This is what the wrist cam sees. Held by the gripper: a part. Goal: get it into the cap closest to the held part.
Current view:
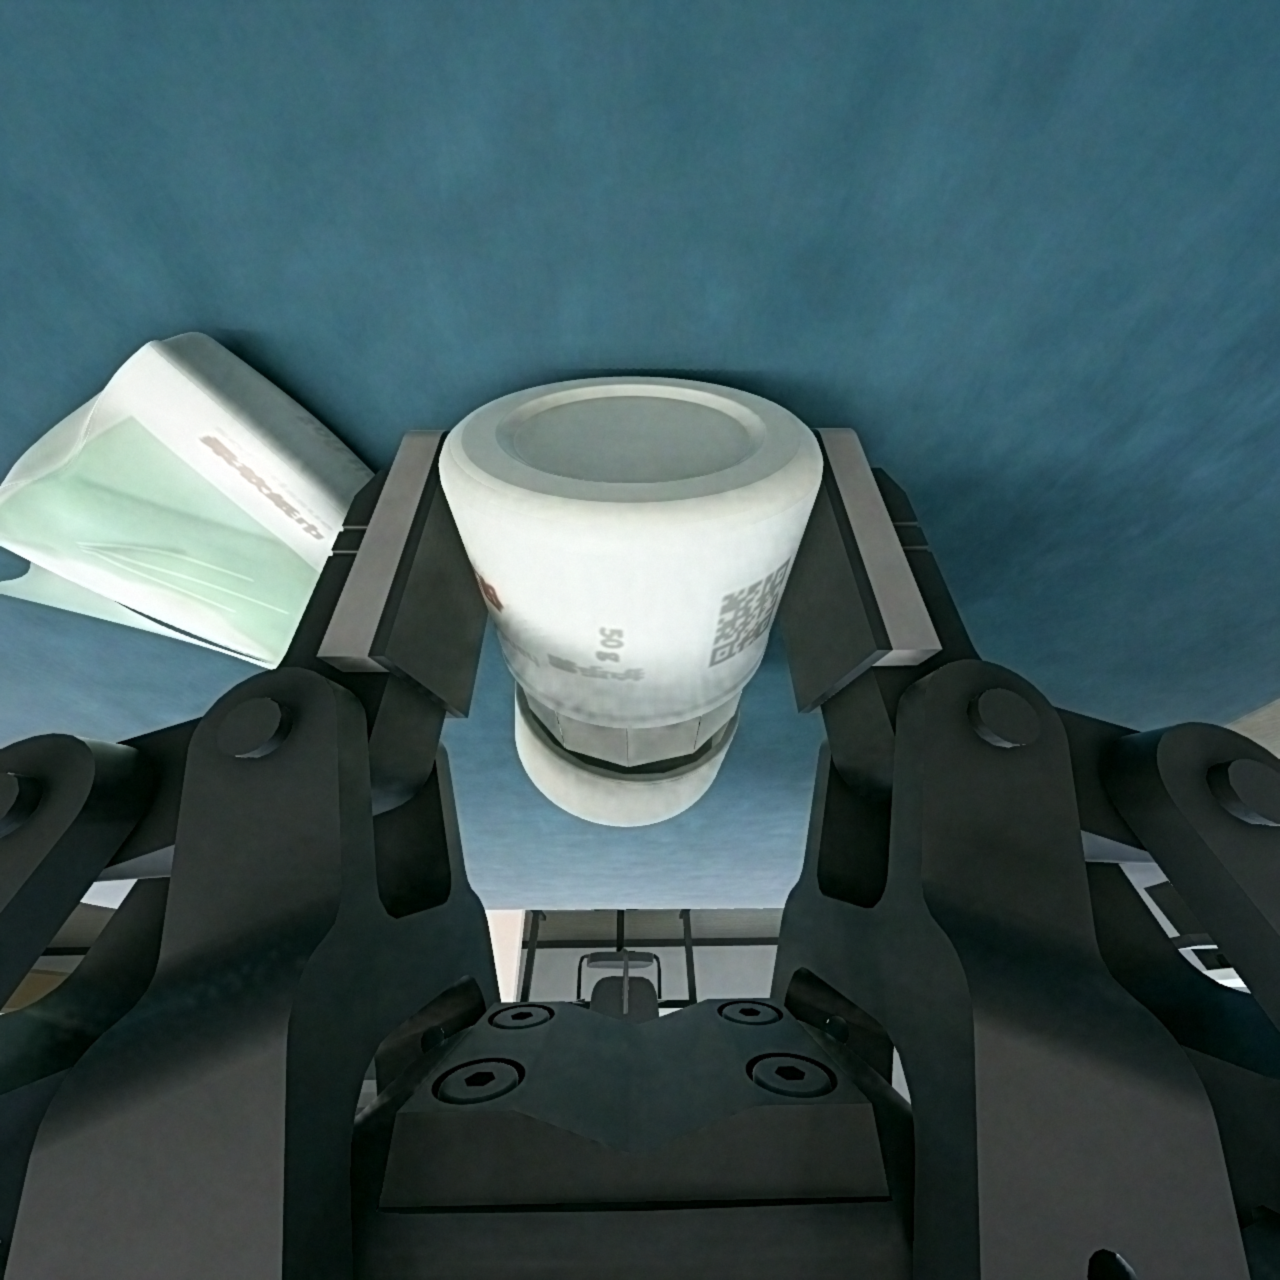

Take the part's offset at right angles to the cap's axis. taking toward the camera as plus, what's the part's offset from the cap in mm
+2.0 mm

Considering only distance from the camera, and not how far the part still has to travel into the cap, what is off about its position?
It is too close to the camera

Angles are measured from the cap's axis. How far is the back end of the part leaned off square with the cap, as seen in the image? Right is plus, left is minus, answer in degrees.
-8.1°

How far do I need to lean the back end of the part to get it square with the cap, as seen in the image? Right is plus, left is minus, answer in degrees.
8.1°

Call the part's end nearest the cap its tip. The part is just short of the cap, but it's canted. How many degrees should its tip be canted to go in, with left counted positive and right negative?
+8.1°

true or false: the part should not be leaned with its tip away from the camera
true

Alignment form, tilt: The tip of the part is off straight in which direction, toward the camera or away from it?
The tip is off straight by 5.4° away from the camera.

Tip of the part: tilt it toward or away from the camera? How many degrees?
Toward, 5.4°
